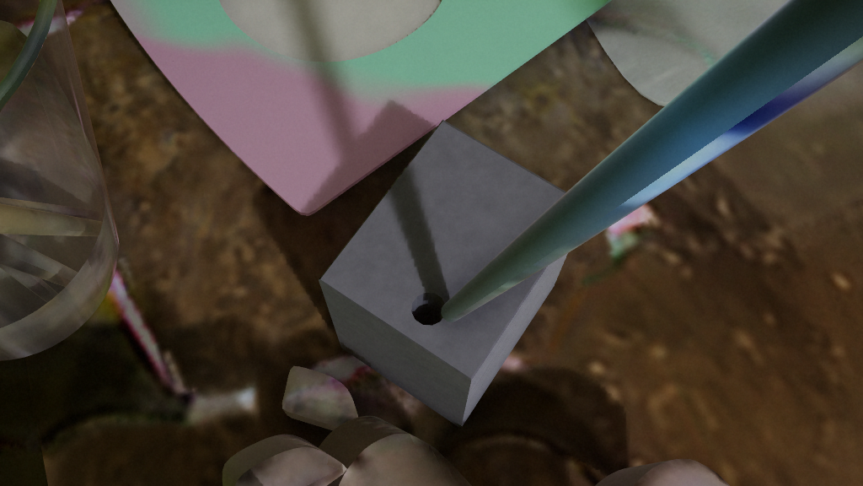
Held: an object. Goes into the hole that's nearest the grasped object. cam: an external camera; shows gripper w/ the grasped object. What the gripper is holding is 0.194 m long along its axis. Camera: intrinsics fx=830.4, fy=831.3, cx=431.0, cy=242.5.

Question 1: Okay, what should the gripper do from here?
Swing the object's upper end 17° left and 3° away from the camera, pivoting on its lower end. Shift the object 3.9 mm left and 1.6 mm away from the camera. Then slide it straight in.
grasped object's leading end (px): (450, 312)
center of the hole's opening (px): (428, 308)
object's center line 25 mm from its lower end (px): (504, 273)
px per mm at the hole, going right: 5.6
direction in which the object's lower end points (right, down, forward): [-0.29, 0.30, 0.91]
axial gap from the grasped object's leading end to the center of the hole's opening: 3.4 mm
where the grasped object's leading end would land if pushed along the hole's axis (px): (449, 318)
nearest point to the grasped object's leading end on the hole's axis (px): (428, 302)
